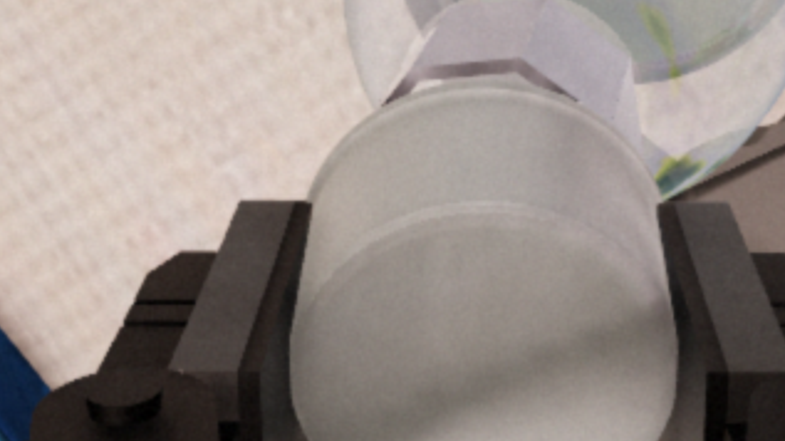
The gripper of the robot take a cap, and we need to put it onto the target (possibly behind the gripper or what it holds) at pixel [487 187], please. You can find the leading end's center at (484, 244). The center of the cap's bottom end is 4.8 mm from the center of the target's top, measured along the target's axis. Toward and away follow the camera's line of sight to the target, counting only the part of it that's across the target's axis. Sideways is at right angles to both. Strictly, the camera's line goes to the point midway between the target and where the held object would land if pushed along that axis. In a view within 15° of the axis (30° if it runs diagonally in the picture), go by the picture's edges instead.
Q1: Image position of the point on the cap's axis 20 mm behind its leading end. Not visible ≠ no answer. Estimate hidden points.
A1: (483, 370)
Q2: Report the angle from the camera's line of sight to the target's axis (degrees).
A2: 28°
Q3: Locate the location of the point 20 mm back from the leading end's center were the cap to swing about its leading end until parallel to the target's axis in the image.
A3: (439, 356)
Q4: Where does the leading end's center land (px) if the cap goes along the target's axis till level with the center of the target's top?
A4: (493, 221)
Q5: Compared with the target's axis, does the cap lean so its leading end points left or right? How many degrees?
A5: left, 11°
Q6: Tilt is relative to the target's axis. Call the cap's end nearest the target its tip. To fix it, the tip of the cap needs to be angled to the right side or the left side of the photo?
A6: It needs to be angled to the right side.
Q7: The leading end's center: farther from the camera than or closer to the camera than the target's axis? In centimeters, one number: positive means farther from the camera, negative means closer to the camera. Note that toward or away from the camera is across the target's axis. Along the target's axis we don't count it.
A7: +0.31
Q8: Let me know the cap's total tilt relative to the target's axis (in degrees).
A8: 11°
